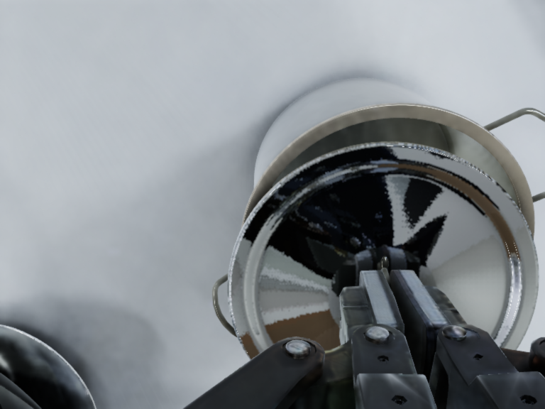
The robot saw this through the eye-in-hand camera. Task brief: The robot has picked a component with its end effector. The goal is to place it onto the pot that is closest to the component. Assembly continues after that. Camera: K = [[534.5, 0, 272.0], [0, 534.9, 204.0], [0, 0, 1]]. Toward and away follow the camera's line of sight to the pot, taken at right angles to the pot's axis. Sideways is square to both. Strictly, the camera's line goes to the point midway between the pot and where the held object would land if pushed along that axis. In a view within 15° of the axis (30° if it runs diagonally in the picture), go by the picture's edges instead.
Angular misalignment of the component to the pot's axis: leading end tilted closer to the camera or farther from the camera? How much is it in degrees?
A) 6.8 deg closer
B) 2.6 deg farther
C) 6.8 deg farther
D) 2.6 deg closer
C

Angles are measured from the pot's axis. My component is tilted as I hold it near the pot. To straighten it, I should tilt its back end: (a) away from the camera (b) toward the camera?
a
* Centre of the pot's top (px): [387, 248]
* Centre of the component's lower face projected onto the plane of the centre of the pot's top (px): [375, 279]
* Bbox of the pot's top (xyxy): [239, 103, 535, 365]
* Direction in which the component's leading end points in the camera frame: [0.03, -0.30, 0.95]

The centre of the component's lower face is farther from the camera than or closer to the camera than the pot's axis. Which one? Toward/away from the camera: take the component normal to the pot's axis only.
Farther

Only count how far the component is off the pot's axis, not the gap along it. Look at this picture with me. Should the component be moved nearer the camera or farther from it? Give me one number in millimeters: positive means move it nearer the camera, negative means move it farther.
+9.7 mm
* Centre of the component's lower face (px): [380, 291]
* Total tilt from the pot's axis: 6.8 deg
